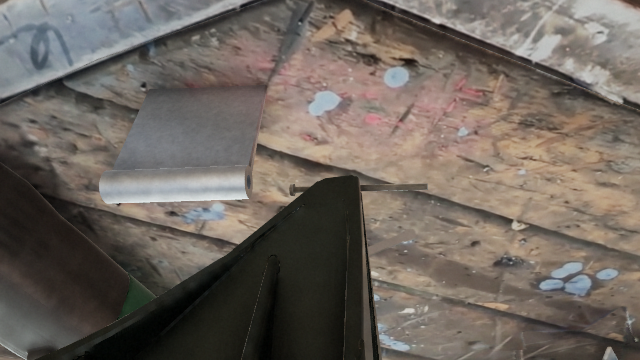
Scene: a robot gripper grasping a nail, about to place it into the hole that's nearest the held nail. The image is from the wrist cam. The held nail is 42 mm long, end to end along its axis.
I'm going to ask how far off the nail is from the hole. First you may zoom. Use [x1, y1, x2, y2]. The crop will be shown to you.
[210, 100, 390, 280]
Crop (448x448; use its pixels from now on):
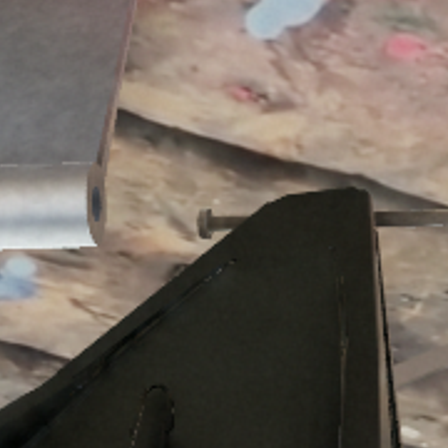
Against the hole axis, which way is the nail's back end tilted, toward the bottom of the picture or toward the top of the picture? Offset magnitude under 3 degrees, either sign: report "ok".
ok
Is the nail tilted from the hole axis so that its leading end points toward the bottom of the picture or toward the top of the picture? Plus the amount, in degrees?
up, 0.4 degrees
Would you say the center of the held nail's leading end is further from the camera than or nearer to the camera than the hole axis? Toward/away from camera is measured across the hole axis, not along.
nearer
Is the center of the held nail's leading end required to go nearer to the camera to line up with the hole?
no
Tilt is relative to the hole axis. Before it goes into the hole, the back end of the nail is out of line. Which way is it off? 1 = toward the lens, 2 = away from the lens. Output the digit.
1
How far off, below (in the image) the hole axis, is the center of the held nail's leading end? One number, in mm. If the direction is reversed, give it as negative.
3.0
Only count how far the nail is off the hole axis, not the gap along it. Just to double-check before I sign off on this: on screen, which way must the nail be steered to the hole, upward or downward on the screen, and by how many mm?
Upward, 3.0 mm
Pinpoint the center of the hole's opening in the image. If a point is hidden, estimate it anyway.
(96, 203)
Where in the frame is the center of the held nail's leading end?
(201, 224)
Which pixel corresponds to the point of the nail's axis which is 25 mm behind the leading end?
(400, 219)
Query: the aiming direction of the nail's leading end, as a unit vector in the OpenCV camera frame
[-0.97, 0.03, 0.23]
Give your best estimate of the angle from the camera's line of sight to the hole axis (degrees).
75.8 degrees
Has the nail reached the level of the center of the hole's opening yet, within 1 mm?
no
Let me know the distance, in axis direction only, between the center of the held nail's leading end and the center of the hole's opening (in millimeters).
14.1 mm
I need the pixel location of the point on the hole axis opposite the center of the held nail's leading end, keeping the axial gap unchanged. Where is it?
(204, 199)
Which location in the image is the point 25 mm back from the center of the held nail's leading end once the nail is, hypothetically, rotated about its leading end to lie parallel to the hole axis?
(402, 217)
